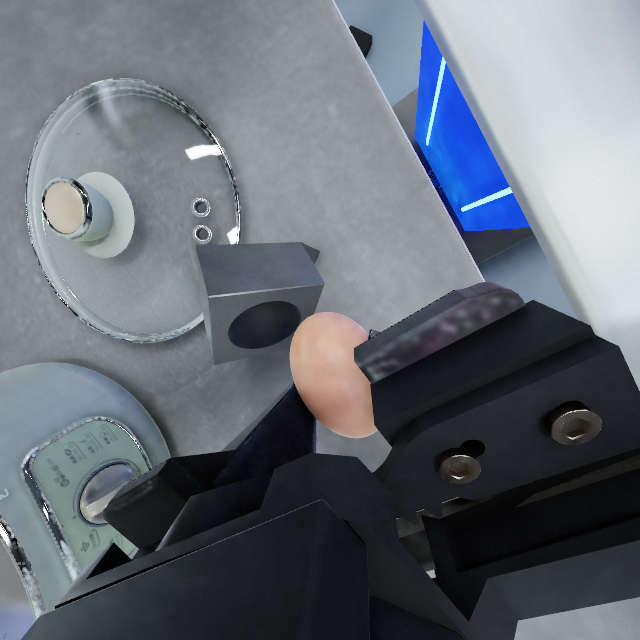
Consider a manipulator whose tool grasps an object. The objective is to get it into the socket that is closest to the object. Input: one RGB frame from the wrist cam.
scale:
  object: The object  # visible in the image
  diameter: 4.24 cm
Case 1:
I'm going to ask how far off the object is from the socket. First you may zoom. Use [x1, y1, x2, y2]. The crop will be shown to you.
[110, 140, 420, 450]
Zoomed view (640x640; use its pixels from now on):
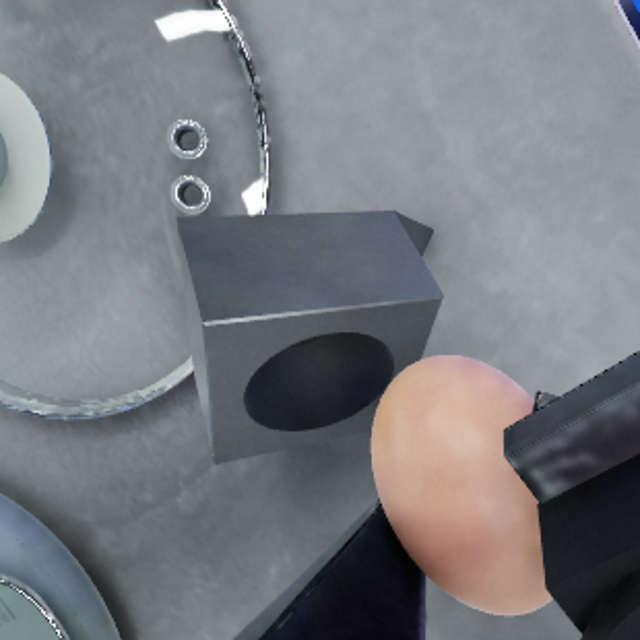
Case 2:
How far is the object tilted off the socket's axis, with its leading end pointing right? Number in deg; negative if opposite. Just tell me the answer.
-1
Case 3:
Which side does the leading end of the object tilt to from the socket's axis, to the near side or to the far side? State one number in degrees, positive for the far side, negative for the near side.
-11
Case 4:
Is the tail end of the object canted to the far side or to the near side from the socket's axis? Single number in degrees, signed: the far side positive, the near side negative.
11
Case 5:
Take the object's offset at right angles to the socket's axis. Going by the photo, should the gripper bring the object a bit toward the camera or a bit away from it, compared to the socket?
A bit away from the camera, 18.1 mm.
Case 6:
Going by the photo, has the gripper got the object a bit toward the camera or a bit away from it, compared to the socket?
A bit toward the camera, 18.1 mm.
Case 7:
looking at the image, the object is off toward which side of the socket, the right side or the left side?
the right side
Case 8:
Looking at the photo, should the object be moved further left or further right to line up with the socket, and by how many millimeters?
Further left, 24.7 mm
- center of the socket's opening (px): [322, 385]
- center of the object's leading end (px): [417, 366]
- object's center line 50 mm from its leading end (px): [515, 560]
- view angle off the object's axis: 68°
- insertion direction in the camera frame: [-0.40, -0.76, 0.52]
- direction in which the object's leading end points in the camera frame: [-0.43, -0.83, 0.35]
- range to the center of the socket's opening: 16.0 cm
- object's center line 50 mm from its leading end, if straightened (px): [512, 556]
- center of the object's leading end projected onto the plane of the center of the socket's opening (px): [390, 314]
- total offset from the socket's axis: 30.7 mm
